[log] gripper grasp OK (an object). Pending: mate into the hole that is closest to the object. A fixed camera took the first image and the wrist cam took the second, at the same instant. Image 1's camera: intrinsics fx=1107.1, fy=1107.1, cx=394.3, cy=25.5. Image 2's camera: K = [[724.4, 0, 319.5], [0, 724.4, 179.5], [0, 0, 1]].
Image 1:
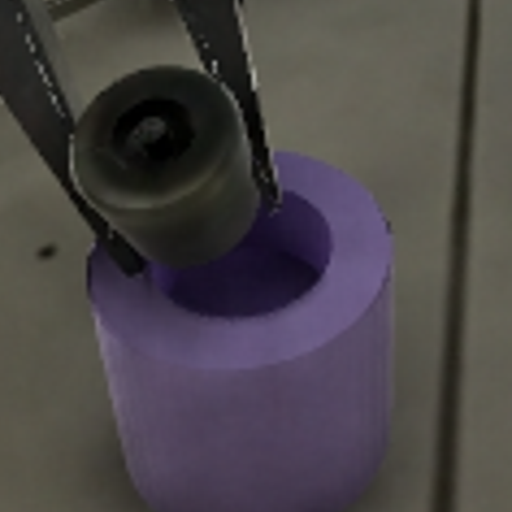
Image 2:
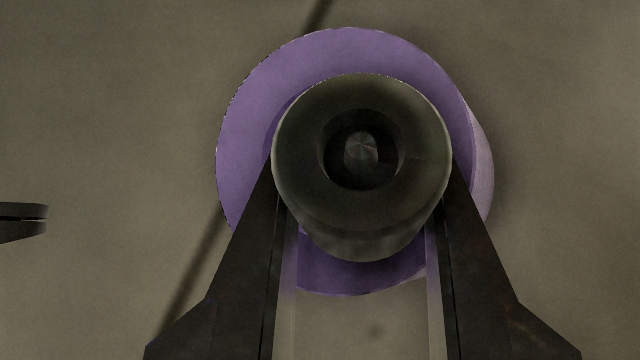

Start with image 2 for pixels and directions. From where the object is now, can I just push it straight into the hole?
No. Tilt the object's tail end 18° toward the bottom of the picture and 9° to the far side, pivoting on its leading end. Shift the object 0.45 cm toward the top of the picture and 0.58 cm to the far side. Then guide it straight in.
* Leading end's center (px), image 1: (194, 208)
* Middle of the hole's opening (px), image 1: (241, 247)
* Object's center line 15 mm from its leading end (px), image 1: (161, 150)
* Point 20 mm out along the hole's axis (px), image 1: (229, 126)
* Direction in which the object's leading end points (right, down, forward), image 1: [0.11, 0.58, 0.80]
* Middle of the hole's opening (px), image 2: (337, 159)
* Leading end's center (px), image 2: (361, 200)
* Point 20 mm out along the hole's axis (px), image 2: (289, 142)
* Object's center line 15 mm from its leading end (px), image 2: (360, 161)
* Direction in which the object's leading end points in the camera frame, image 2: [0.06, 0.33, 0.94]
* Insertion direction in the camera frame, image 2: [0.30, 0.07, 0.95]
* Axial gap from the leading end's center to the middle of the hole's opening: 0.31 cm
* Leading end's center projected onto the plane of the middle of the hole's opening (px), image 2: (366, 201)
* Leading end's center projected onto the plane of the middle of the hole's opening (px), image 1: (196, 225)

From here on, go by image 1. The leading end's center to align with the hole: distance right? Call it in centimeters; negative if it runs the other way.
0.53

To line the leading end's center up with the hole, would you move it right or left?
Right

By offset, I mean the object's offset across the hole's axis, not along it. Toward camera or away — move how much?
5.2 mm toward the camera.
